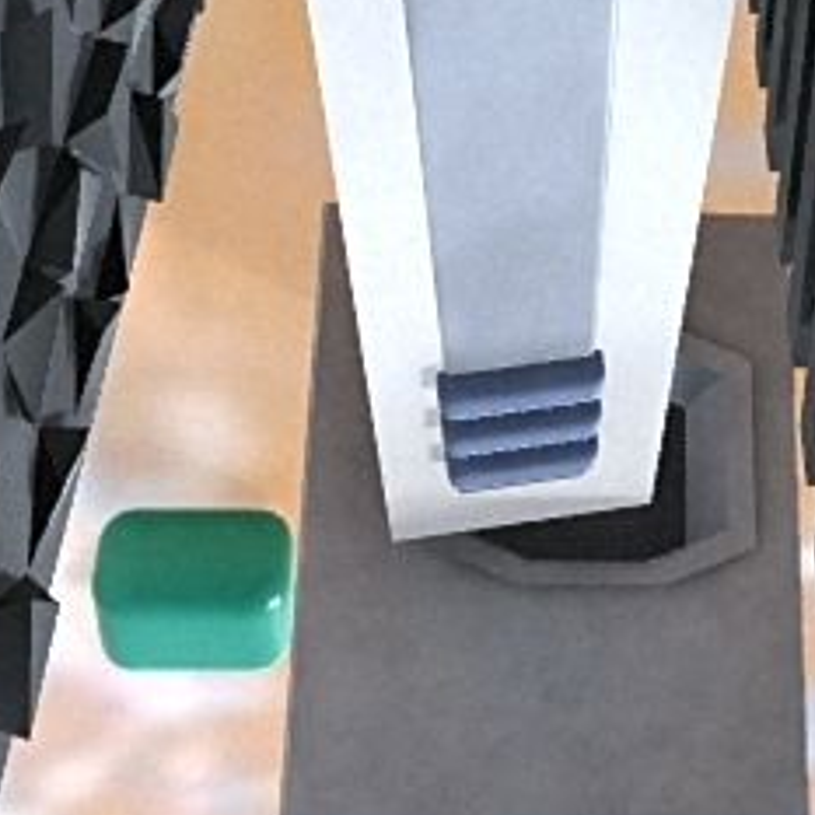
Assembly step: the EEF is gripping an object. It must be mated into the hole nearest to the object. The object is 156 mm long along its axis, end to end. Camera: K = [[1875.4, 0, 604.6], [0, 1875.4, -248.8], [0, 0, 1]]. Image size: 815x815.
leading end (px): (514, 453)
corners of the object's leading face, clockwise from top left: (381, 404), (629, 369), (650, 503), (392, 541)
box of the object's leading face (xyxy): [381, 369, 650, 541]
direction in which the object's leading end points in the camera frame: [-0.03, 0.61, 0.79]
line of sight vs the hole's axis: 7°

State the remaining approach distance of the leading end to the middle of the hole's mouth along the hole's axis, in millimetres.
Hard to tell from nearly end-on: about 2 to 18 mm. A side view would help.
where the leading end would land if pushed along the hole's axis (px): (511, 458)
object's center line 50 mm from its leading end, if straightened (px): (569, 359)

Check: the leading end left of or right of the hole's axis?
left

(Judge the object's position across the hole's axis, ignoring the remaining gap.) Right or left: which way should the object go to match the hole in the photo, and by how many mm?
Right, 6 mm

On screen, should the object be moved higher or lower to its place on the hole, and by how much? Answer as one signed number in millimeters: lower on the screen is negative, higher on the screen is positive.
+1 mm

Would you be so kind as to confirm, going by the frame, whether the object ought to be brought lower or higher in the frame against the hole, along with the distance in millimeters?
Higher, 1 mm

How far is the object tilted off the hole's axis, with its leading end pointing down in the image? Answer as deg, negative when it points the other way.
12

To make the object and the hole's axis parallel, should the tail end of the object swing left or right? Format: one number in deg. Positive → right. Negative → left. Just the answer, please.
4

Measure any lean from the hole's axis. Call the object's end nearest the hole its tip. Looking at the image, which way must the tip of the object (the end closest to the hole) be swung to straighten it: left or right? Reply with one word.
left
